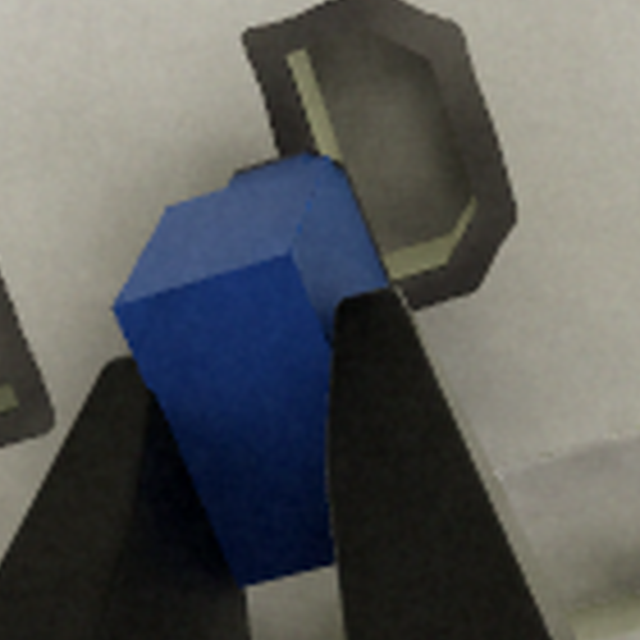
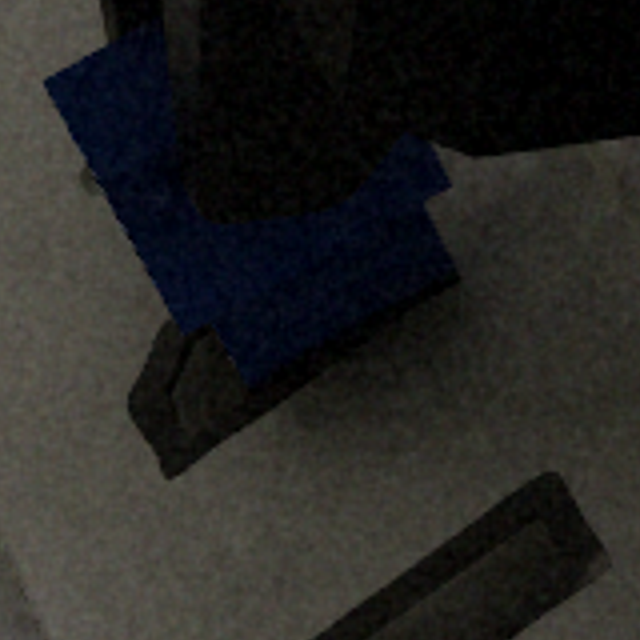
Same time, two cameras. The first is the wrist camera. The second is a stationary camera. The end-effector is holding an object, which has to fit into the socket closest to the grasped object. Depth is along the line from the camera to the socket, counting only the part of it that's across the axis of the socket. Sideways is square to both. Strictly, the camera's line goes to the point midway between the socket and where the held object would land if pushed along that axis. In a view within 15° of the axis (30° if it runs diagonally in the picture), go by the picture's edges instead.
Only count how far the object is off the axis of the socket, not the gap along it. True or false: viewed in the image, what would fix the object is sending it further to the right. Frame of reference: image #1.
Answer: True
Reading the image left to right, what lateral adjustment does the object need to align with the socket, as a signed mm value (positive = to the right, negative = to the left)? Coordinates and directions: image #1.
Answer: +4.3 mm
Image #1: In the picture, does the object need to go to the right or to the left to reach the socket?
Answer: It needs to go to the right.
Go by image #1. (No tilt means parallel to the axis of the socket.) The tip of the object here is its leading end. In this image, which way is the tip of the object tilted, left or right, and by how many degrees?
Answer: Right, 3 degrees
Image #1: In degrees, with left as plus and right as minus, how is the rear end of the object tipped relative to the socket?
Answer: +3°
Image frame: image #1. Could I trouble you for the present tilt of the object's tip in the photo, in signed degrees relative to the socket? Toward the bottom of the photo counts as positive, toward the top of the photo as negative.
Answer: -11°
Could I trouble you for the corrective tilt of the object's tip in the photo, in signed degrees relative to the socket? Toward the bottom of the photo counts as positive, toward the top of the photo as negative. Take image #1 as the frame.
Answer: +11°
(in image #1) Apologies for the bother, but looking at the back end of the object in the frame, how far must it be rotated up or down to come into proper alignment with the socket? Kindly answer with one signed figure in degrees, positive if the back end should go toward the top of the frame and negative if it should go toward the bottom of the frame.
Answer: +11°
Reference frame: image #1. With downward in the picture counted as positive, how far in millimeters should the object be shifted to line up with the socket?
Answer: -7.1 mm
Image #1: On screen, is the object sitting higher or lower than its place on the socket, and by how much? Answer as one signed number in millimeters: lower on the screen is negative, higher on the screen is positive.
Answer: -7.1 mm
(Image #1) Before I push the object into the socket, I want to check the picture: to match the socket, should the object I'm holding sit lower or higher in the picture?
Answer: higher
